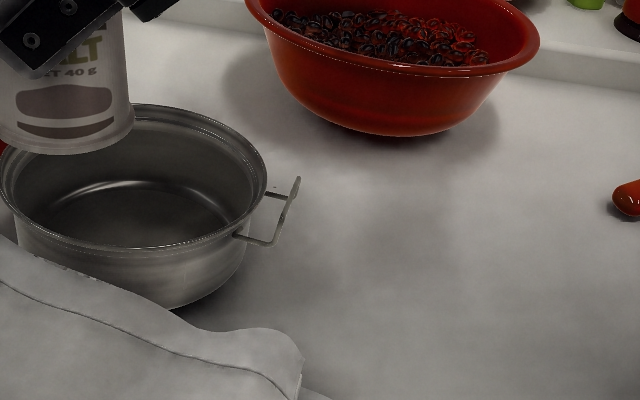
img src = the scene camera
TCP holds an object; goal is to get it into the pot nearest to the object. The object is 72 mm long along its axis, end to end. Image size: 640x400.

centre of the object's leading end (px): [64, 119]
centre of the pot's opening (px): [137, 166]
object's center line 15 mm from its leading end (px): [61, 78]
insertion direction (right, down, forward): [-0.14, 0.81, 0.57]
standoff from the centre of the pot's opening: 28 mm
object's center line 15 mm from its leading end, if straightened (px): [61, 78]
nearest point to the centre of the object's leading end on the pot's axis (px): [137, 100]
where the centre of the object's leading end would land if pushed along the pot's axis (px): [68, 187]
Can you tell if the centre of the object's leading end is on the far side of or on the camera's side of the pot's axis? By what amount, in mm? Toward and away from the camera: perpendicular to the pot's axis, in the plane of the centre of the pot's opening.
camera's side, 13 mm
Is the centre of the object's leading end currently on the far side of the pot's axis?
no
